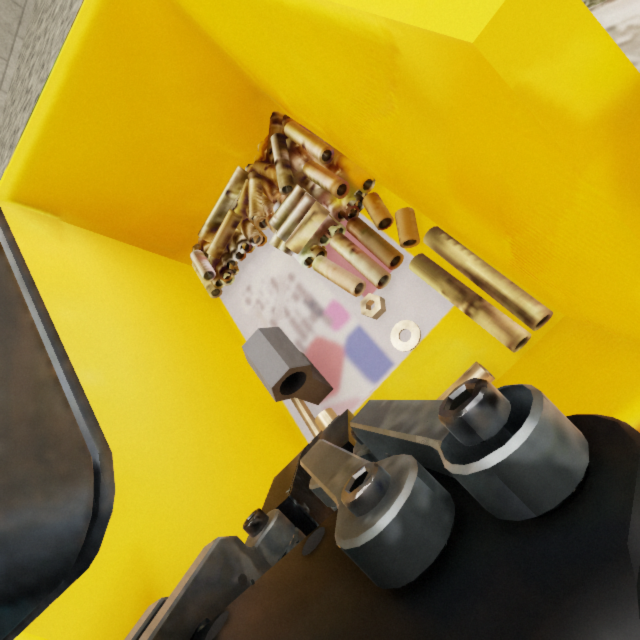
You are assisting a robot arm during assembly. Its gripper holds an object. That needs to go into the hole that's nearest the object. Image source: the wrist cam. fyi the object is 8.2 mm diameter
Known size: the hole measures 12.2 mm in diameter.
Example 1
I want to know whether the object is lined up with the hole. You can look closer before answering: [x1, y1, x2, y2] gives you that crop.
[240, 360, 340, 460]
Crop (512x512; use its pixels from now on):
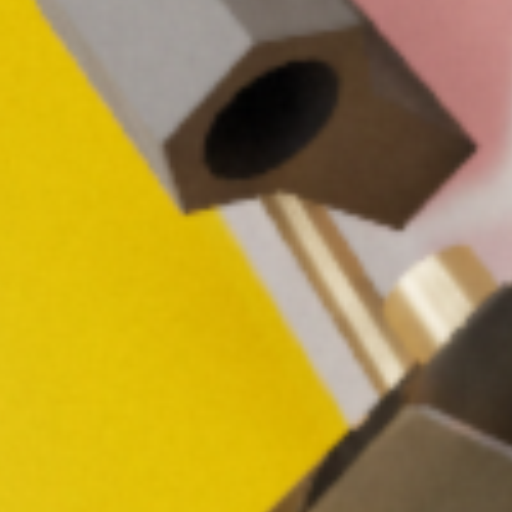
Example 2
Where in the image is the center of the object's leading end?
x=427, y=282
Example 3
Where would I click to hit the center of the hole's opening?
x=272, y=120
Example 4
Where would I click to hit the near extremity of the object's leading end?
x=415, y=266
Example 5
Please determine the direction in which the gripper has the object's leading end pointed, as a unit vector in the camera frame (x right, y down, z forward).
[-0.57, -0.64, 0.52]
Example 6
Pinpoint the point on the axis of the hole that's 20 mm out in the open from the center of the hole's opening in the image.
x=418, y=310
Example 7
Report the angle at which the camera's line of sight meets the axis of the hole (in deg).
58 degrees
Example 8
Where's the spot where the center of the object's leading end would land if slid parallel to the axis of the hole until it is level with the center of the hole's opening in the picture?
x=322, y=148
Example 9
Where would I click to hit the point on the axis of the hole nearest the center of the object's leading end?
x=378, y=258
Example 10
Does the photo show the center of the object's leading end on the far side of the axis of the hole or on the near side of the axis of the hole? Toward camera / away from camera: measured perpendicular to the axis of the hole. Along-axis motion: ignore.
Far side
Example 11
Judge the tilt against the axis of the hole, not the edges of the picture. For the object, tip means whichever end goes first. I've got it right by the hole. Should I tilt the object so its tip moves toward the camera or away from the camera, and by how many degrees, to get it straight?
Tip away from the camera, 5°
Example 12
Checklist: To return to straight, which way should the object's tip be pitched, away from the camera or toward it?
The tip should be pitched 5° away from the camera.
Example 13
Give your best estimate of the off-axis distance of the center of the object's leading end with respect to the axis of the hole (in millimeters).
8.2 mm
